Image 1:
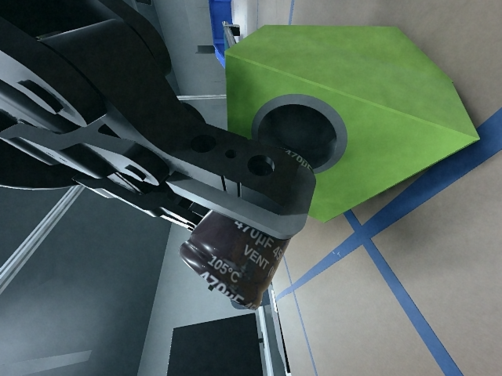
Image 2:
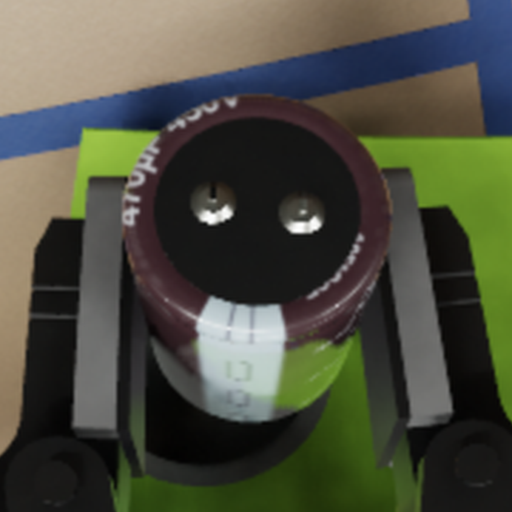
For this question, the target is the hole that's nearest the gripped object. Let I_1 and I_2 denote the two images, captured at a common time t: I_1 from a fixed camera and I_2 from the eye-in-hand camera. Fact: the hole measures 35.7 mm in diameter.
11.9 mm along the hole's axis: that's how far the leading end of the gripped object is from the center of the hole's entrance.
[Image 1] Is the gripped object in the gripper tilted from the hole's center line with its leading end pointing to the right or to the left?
Right
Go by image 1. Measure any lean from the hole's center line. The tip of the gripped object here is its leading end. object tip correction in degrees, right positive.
-7
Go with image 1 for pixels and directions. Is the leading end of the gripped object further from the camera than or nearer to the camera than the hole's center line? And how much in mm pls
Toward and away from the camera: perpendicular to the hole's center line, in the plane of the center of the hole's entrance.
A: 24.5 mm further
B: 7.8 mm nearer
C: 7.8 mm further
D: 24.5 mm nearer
C
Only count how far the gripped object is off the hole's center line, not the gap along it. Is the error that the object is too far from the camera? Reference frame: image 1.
Yes
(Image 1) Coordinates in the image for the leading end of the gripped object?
[283, 173]
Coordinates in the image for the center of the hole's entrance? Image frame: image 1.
[293, 143]
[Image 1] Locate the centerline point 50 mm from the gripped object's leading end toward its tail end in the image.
[216, 278]
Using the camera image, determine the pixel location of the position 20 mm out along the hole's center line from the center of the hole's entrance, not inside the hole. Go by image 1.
[278, 174]
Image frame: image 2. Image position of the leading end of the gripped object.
[250, 329]
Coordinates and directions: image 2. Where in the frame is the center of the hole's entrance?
[202, 363]
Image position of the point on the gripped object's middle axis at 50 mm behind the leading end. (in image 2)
[257, 209]
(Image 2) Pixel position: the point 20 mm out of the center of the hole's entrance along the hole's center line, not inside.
[197, 316]
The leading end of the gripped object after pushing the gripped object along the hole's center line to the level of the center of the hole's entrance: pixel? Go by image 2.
[250, 356]
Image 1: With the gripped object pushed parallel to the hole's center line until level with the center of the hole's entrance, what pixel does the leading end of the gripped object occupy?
[290, 156]
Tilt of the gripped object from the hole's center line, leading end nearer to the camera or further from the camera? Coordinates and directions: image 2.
Further
